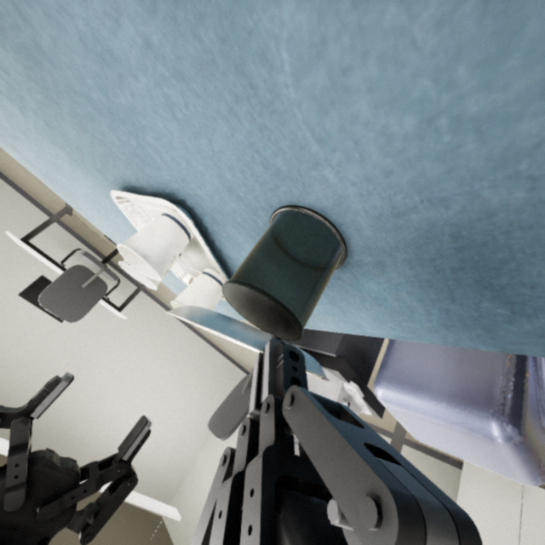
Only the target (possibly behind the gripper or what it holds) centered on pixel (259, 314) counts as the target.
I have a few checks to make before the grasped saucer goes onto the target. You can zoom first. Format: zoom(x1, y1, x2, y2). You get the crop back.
zoom(130, 210, 360, 440)
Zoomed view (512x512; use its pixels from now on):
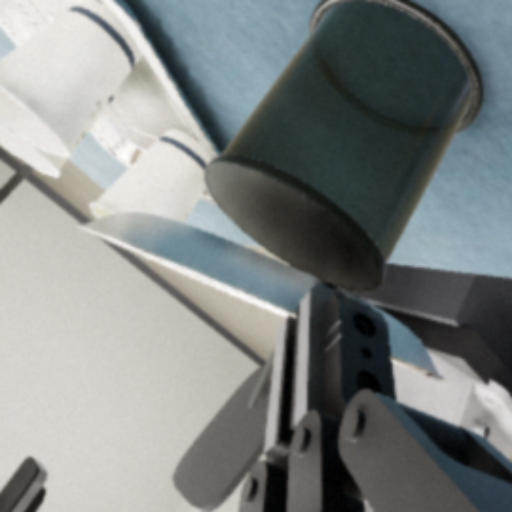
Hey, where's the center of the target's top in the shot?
(288, 231)
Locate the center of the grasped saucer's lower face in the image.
(273, 269)
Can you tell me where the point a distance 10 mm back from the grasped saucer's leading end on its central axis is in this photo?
(262, 295)
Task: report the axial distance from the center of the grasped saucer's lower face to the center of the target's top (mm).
18.8 mm
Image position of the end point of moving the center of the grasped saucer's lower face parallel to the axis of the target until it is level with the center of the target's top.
(299, 229)
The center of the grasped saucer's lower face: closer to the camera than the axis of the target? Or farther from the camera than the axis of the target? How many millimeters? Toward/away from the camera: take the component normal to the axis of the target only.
Can't tell exactly from this view: probably between 12.0 mm closer and 1.0 mm closer. A closer look or another angle would help.
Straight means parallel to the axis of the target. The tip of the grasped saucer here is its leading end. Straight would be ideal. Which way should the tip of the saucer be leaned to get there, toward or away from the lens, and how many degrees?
Away from the lens, 10°
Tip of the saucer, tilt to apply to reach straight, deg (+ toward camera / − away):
-10°
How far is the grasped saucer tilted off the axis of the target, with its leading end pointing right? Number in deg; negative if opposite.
-10
